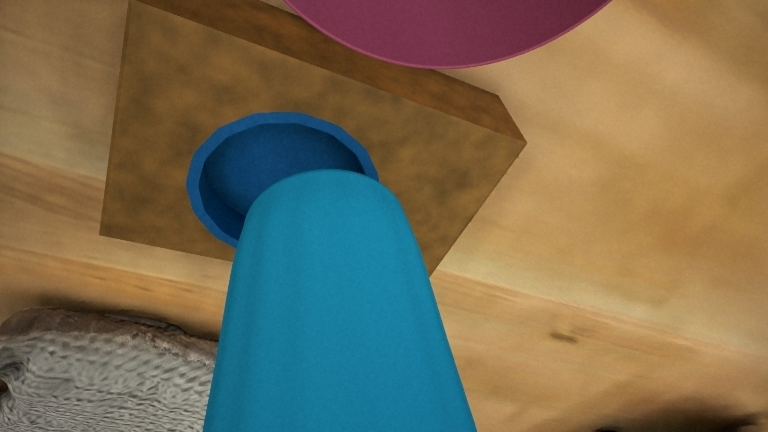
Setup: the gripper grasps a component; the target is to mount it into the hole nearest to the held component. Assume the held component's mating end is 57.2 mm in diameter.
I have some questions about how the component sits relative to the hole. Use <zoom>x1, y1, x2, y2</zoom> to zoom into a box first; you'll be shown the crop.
<zoom>110, 12, 530, 432</zoom>
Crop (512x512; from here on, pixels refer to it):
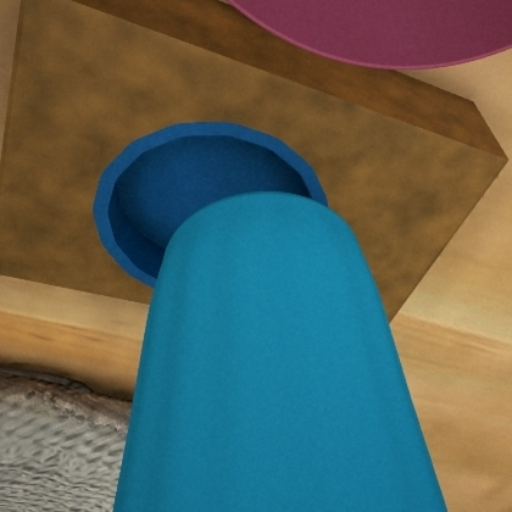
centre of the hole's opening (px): (214, 222)
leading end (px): (263, 254)
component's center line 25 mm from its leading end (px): (268, 326)
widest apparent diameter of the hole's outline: 207 px
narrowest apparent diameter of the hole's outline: 158 px
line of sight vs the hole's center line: 39.1°
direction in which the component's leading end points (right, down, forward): [-0.13, -0.73, 0.67]
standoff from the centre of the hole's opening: 1.24 cm
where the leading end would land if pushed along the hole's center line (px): (261, 226)

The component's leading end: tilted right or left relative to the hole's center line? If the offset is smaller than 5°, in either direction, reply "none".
none

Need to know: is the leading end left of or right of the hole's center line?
right

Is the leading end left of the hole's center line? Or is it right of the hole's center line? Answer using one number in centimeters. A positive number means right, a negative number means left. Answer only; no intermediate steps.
+1.37

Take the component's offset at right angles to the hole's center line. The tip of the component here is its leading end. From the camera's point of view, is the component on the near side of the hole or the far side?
The far side.

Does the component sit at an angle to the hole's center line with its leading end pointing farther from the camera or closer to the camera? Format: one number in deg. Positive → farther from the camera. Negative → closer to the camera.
-5.6

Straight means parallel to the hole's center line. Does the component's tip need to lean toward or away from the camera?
It needs to lean away from the camera.
